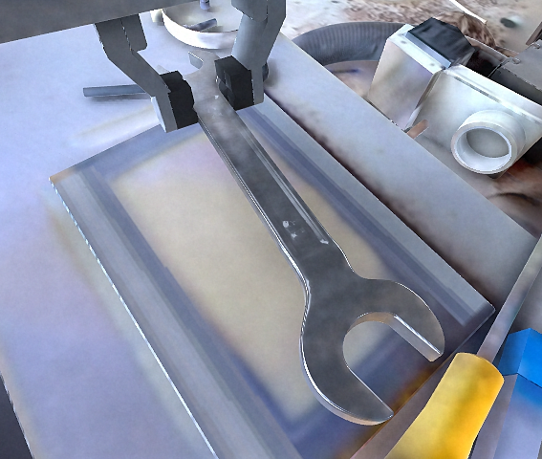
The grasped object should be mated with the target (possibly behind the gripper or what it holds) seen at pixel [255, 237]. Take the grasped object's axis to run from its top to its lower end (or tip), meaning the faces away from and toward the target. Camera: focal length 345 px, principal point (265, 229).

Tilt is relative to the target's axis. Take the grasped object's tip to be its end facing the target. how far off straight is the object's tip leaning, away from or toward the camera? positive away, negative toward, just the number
-8°

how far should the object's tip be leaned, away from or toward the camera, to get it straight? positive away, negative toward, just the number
+8°

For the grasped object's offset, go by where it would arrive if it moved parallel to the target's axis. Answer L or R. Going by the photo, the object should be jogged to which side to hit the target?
R

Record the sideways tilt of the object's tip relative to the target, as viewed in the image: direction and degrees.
Right, 3°

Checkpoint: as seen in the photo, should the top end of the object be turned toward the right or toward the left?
right

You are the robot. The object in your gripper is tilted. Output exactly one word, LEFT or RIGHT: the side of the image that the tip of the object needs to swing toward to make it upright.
LEFT
